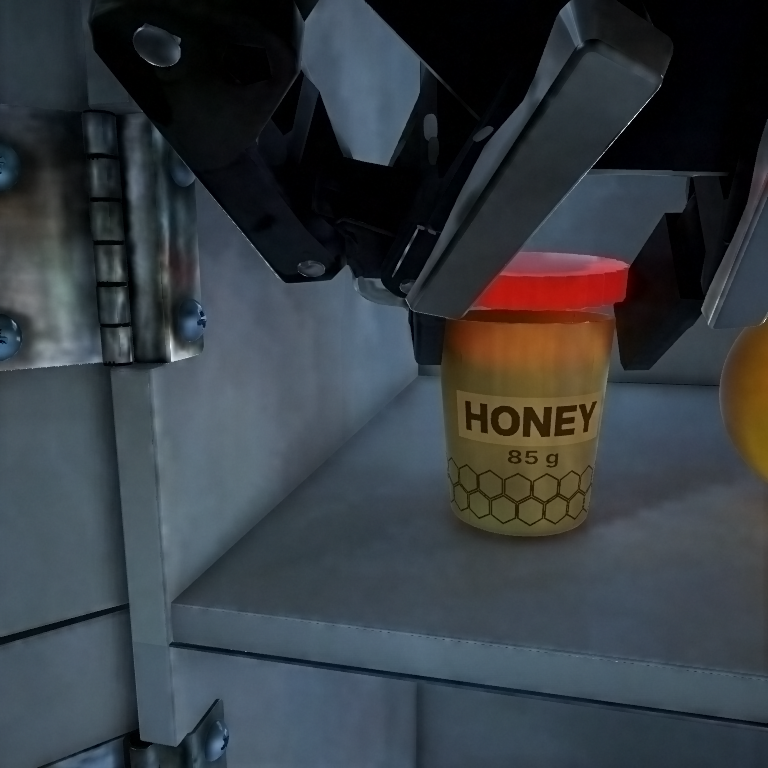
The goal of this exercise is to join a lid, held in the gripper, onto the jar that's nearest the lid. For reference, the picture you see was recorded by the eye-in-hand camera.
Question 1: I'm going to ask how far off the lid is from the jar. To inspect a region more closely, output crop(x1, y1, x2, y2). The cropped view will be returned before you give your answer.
crop(350, 90, 660, 400)
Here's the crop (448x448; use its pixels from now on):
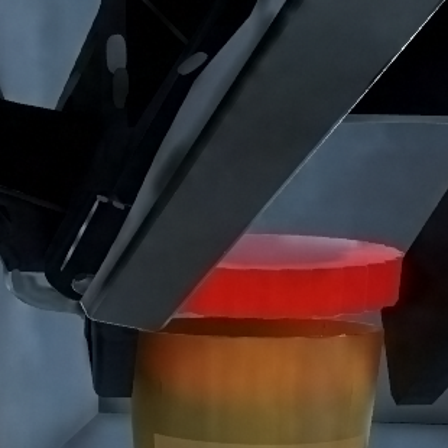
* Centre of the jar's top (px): (251,325)
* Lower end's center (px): (254,292)
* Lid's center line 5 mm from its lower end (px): (255,264)
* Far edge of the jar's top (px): (251,316)
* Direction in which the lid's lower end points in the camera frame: [0.01, 0.95, 0.30]
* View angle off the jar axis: 85.2°
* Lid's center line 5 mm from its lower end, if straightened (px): (255,264)
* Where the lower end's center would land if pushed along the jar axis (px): (253,324)
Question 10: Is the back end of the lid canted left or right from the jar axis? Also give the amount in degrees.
1.1° right
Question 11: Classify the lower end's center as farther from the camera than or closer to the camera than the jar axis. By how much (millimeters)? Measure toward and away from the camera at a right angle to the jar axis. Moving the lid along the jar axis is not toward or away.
Can't tell exactly from this view: somewhere between 6.0 mm closer and 8.0 mm farther. A closer look or another angle would help.
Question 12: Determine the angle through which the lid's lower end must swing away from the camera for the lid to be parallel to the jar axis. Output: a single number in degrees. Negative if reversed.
-6.8
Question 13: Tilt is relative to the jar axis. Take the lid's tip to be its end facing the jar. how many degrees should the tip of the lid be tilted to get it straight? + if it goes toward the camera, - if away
+6.8°
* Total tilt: 6.8°
